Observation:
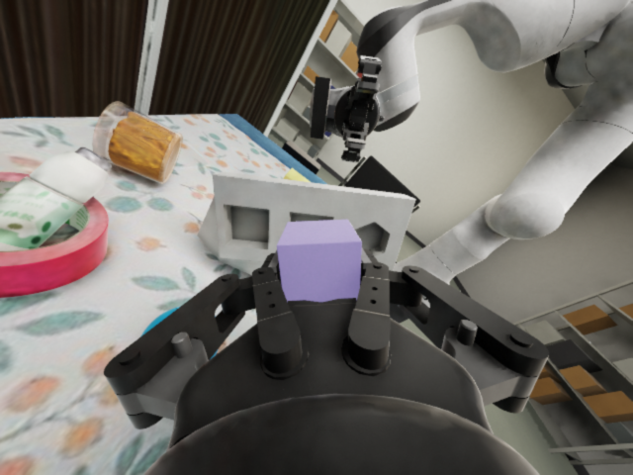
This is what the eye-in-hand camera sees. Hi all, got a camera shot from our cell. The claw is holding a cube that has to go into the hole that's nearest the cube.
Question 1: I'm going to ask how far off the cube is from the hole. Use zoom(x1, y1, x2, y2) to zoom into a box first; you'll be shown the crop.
zoom(250, 160, 390, 300)
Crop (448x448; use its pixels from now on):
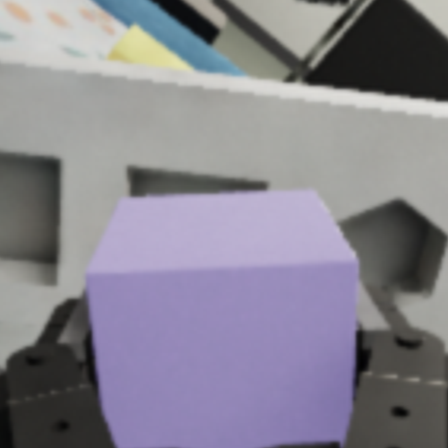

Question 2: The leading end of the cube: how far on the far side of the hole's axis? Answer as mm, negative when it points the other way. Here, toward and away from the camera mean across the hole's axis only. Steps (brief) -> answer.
Leading end at (220, 282), hole at (190, 239)
Gap along the axis ≈ 61.5 mm
Pushed straight in, it lands at (216, 207)
Its miss has a component of 31.9 px closer to the camera
Scale that way ≈ 2.55 px/mm
Offset = 31.9 / 2.55 = 12.5 mm
=> -12.5

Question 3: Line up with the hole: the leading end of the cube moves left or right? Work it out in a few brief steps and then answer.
Leading end at (220, 282), hole at (190, 239)
Gap along the axis ≈ 61.5 mm
Pushed straight in, it lands at (216, 207)
Its miss has a component of 26.0 px right
Scale that way ≈ 2.72 px/mm
Offset = 26.0 / 2.72 = 9.6 mm
=> Left

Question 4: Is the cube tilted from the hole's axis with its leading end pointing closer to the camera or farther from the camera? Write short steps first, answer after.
If it were straight, the cube would be seen about 26° from end-on
It's seen about 24° from end-on
Its rear end leans 26 - 24 = 2° closer to the camera, so its leading end points farther from the camera
=> Farther

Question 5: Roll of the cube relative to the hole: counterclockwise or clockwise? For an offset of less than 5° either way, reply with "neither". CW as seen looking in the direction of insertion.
Counterclockwise
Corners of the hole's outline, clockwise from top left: (126, 165), (269, 182), (248, 306), (117, 293)
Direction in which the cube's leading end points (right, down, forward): [-0.01, -0.35, 0.94]
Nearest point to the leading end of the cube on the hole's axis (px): (186, 322)
